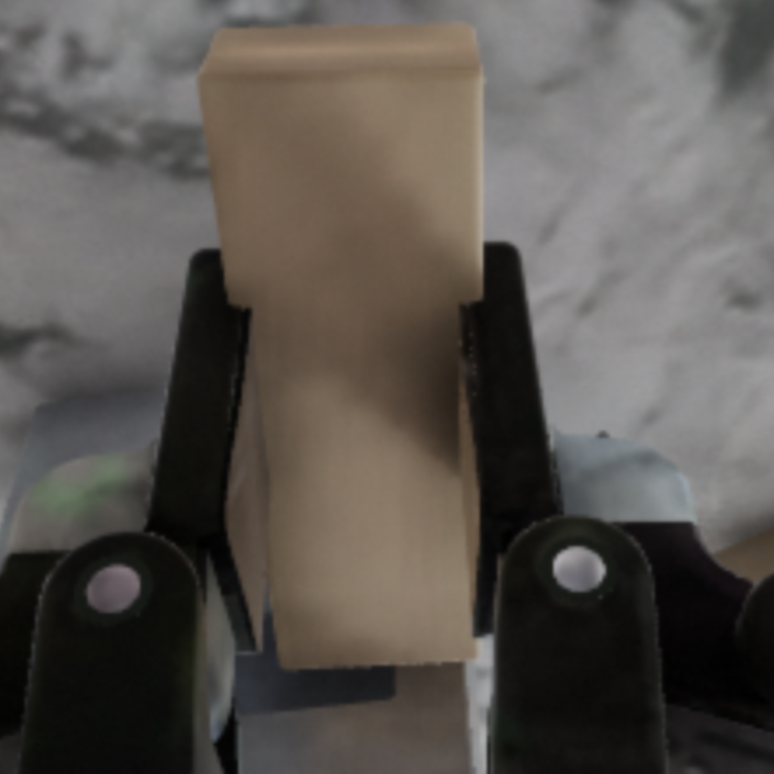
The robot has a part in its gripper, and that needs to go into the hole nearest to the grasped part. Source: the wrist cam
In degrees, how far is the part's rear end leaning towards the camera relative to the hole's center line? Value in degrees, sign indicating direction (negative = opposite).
-8

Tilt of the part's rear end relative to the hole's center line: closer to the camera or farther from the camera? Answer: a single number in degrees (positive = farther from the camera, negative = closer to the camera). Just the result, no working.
8

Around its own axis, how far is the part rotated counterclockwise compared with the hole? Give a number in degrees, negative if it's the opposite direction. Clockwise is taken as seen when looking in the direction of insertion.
0

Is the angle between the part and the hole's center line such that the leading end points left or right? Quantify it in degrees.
left, 7 deg

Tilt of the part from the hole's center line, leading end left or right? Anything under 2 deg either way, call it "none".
left
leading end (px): (381, 625)
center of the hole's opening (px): (294, 657)
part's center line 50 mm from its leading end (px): (358, 287)
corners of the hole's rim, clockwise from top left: (201, 619), (392, 597), (395, 698), (189, 721)
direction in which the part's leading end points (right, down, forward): [0.00, 0.83, 0.56]
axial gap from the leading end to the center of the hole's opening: 4.6 mm
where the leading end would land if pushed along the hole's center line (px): (386, 645)
